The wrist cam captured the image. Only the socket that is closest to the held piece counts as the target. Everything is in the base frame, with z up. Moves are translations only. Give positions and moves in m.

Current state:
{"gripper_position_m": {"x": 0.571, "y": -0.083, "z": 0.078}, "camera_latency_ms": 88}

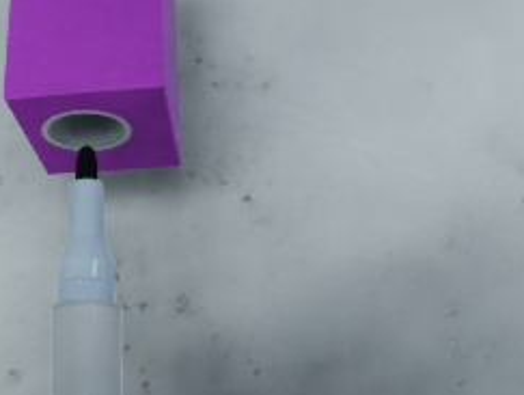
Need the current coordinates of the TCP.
{"x": 0.571, "y": -0.083, "z": 0.078}
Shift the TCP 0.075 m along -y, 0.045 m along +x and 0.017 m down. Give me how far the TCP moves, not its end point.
{"x": 0.045, "y": -0.075, "z": -0.017}
